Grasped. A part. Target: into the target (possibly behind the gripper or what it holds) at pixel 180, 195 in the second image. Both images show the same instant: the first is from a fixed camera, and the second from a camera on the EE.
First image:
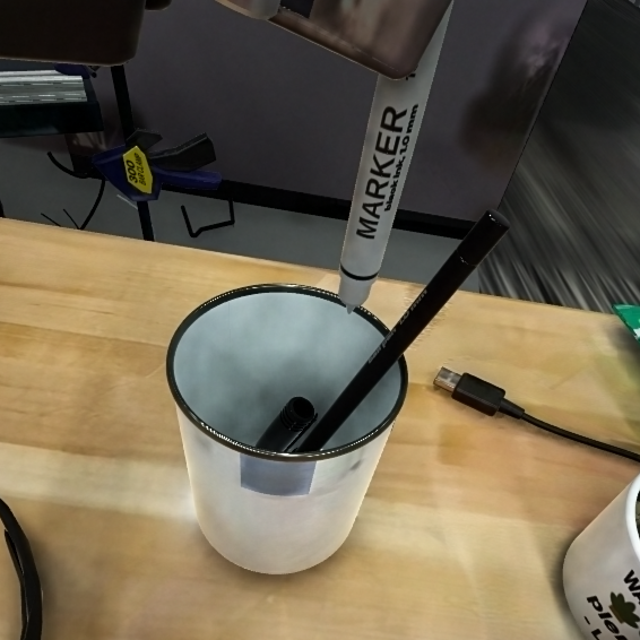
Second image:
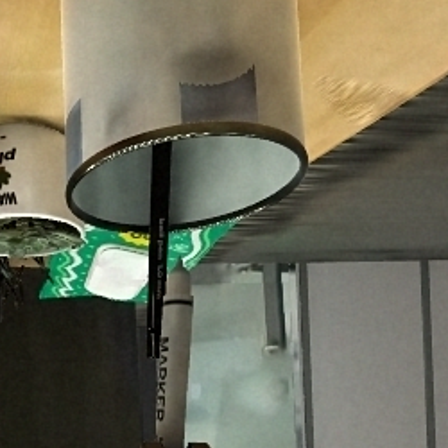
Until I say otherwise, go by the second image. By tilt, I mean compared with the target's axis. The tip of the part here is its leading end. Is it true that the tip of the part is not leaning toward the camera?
Yes

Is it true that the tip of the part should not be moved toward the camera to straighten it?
No

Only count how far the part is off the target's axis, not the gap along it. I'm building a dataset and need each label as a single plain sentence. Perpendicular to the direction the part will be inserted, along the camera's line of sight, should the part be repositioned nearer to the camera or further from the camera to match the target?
It should be repositioned nearer to the camera.

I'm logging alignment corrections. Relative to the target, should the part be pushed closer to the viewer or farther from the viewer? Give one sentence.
It should be pushed closer to the viewer.

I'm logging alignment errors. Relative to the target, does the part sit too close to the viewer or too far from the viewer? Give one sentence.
It sits too far from the viewer.

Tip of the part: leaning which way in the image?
Right

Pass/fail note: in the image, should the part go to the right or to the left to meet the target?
To the right
